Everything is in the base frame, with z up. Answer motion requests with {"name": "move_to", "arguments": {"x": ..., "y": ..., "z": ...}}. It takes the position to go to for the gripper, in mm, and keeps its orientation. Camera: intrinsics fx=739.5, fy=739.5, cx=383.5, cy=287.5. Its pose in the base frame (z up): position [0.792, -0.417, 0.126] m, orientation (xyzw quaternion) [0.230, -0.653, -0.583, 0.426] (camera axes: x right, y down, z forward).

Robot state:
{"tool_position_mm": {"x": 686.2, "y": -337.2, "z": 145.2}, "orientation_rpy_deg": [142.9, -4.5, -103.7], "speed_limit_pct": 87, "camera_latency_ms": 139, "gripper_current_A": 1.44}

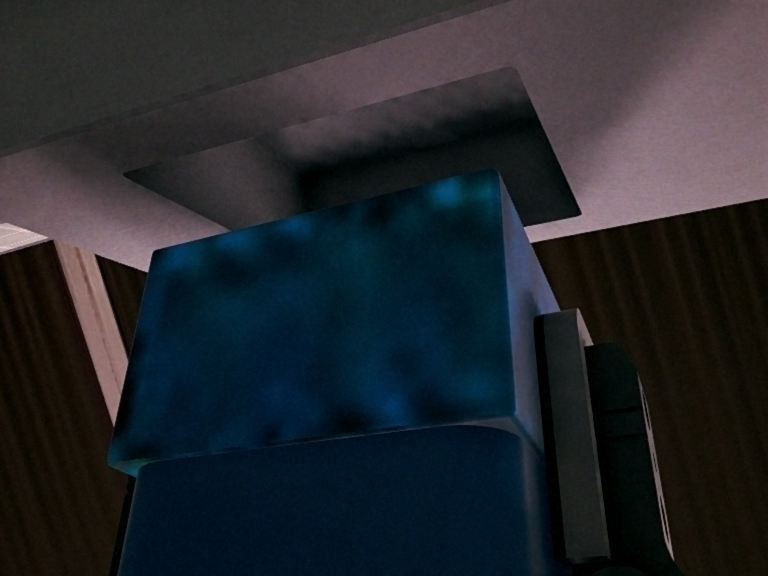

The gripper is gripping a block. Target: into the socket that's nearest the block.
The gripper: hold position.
{"name": "move_to", "arguments": {"x": 686.2, "y": -337.2, "z": 145.2}}
